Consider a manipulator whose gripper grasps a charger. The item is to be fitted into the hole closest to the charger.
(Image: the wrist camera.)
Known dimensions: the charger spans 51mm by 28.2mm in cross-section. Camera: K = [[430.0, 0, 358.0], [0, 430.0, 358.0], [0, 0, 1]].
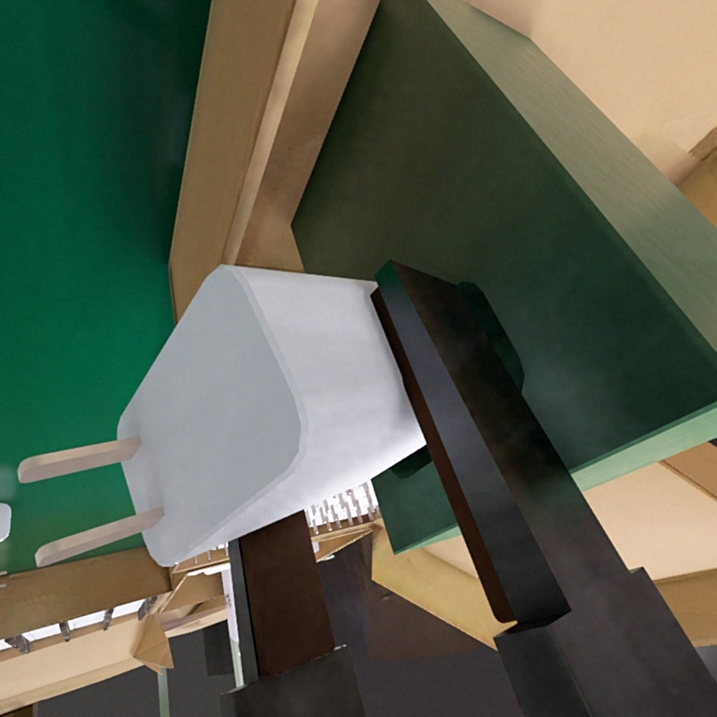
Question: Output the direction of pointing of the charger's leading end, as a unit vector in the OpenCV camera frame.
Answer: [0.66, -0.06, 0.75]
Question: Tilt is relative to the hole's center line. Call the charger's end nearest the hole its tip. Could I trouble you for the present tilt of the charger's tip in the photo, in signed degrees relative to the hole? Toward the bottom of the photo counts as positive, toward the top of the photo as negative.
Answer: -5°
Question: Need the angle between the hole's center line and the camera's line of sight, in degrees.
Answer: 50 deg
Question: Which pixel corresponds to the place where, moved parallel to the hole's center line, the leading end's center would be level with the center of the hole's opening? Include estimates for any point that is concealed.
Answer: (421,391)
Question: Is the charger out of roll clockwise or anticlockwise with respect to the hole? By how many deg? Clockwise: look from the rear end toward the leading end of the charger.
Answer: Clockwise, 1 deg
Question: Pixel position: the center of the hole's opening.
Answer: (428,389)
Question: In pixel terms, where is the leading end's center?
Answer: (389,394)
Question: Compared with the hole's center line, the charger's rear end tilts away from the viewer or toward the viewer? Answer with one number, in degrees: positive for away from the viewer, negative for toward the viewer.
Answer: -18
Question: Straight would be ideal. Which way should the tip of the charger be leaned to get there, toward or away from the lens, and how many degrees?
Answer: Toward the lens, 18°
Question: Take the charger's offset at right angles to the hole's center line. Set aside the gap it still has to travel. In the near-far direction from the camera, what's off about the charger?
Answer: It's too far from the camera.
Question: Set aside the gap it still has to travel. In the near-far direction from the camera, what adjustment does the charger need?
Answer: Move it nearer the camera.
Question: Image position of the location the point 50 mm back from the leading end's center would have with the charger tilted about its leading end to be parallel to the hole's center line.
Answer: (150,409)
